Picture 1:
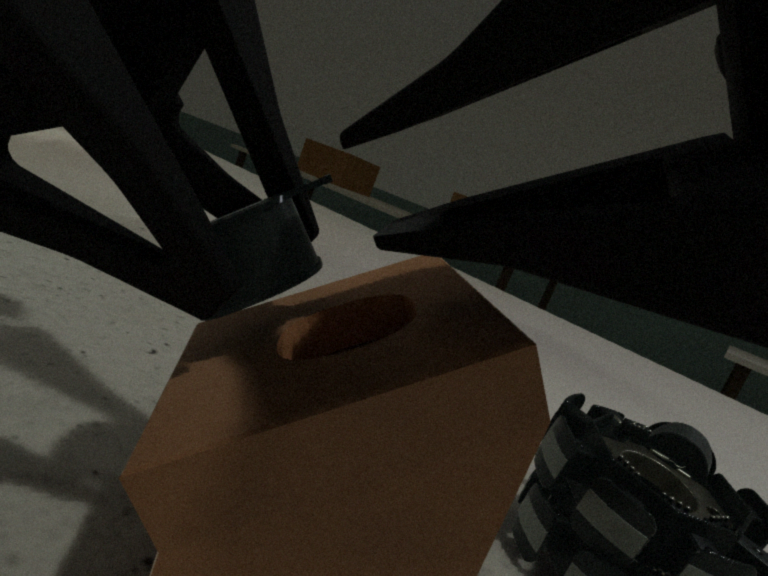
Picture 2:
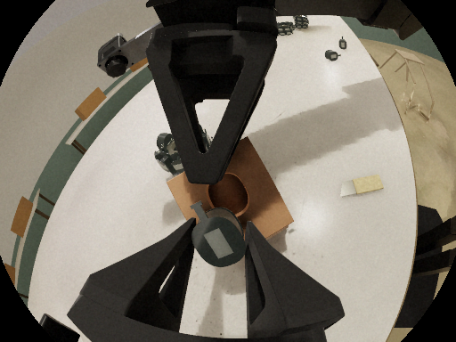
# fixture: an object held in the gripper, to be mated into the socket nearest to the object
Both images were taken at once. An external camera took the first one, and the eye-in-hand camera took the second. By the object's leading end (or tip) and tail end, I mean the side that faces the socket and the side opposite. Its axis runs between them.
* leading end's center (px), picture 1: [262, 289]
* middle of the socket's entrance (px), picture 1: [346, 324]
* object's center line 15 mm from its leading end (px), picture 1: [236, 235]
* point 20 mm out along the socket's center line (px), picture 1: [321, 244]
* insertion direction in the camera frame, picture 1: [0.26, 0.91, 0.33]
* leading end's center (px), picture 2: [221, 230]
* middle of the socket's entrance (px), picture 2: [227, 196]
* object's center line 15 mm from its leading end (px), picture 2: [219, 240]
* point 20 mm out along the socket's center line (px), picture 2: [226, 198]
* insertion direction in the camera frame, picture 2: [0.02, 0.07, 1.00]
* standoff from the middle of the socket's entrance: 9.9 mm
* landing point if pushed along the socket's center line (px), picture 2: [221, 226]
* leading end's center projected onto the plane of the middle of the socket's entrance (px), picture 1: [275, 324]
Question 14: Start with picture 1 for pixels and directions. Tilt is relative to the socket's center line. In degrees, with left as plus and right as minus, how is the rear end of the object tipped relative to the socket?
+6°
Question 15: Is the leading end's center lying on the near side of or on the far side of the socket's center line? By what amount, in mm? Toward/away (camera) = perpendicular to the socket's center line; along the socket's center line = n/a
16.6 mm to the far side
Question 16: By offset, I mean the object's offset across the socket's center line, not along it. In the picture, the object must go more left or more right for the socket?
More right
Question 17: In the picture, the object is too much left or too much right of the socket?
Too much left
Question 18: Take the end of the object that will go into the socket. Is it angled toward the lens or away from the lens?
Toward the lens
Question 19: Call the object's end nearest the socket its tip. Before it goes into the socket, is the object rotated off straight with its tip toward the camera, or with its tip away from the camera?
It's rotated with its tip toward the camera.
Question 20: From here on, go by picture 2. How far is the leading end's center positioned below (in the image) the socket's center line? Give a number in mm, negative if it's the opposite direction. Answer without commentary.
23.0
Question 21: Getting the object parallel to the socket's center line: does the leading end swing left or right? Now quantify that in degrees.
0 deg
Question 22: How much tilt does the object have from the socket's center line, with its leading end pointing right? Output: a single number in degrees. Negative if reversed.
0
